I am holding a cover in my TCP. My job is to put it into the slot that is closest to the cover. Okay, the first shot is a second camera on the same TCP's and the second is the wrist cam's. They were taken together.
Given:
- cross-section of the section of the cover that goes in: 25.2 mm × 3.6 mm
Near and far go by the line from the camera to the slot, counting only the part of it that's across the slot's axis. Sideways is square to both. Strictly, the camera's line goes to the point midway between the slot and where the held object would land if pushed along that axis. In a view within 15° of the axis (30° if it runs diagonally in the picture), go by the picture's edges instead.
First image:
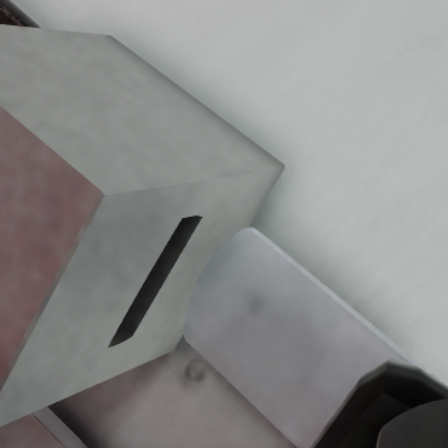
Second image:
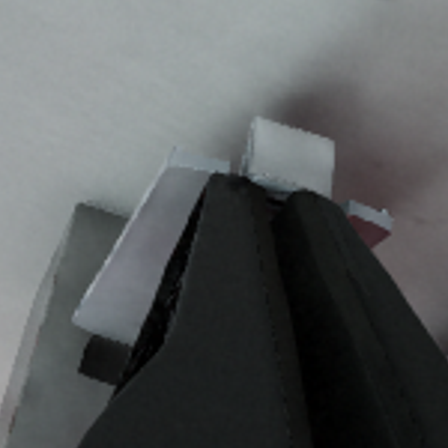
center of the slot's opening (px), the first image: [154, 282]
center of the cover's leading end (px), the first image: [205, 273]
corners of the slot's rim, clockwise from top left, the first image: [180, 218], [204, 213], [130, 339], [105, 349]
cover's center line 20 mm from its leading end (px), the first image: [289, 346]
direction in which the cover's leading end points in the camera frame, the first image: [-0.68, -0.57, 0.46]
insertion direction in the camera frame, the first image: [-0.72, -0.58, 0.39]
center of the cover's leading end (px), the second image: [141, 341]
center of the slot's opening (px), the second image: [163, 379]
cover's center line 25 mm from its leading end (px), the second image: [184, 295]
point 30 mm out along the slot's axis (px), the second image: [225, 319]
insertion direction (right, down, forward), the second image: [-0.26, 0.37, 0.89]
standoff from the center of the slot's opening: 6.4 mm
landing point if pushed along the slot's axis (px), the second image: [131, 353]
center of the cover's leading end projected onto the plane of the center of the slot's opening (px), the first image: [179, 251]
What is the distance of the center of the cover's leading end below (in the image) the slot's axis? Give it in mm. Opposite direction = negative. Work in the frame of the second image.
-4.2
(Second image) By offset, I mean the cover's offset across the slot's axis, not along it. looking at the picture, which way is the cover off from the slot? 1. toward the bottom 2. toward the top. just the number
2
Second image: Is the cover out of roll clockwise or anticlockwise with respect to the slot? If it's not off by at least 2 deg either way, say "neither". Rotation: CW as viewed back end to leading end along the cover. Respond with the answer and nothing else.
anticlockwise
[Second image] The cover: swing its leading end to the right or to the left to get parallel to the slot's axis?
left
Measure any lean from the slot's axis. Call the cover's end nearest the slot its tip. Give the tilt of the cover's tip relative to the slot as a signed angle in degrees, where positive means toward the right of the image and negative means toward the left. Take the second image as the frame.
+2°
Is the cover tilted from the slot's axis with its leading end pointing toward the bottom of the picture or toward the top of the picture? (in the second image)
up
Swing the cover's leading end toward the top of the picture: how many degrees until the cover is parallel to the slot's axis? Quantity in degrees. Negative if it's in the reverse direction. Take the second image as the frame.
-4
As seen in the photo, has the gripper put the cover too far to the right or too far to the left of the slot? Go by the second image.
It has put it too far to the left.
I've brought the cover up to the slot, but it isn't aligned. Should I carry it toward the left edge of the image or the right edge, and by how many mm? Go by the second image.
The right edge, 5.7 mm
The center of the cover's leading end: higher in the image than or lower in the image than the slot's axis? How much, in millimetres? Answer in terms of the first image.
7.1 mm higher
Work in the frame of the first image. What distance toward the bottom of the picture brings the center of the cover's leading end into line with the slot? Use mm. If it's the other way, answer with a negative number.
7.1
